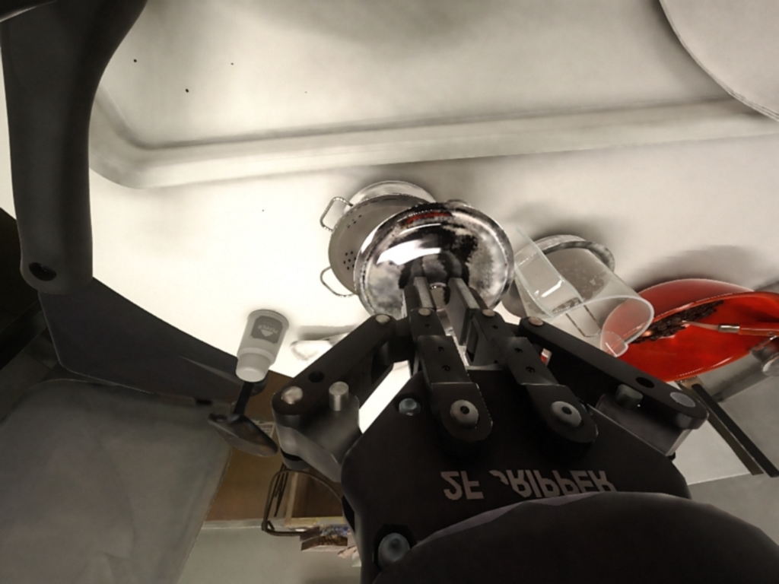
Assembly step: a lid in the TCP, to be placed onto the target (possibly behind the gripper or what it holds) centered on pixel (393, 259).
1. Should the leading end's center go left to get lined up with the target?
Yes
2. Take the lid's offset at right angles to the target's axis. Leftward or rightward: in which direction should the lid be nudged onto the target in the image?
Leftward
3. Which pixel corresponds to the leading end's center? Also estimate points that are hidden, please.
(432, 279)
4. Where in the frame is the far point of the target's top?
(401, 303)
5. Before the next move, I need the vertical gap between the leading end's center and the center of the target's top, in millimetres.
44.9 mm
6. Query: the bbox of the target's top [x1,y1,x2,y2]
[327, 198, 458, 303]
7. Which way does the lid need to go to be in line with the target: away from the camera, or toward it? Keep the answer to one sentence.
It needs to go away from the camera.
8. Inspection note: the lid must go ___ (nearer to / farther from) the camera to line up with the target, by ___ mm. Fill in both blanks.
Farther from, 15.9 mm
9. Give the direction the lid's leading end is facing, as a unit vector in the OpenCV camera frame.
[-0.02, -0.60, 0.80]
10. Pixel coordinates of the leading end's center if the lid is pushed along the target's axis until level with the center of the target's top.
(424, 238)
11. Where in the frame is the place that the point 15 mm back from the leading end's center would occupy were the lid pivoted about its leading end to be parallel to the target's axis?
(436, 296)
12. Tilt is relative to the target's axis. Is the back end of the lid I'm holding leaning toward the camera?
Yes.
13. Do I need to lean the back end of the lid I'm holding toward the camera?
No.
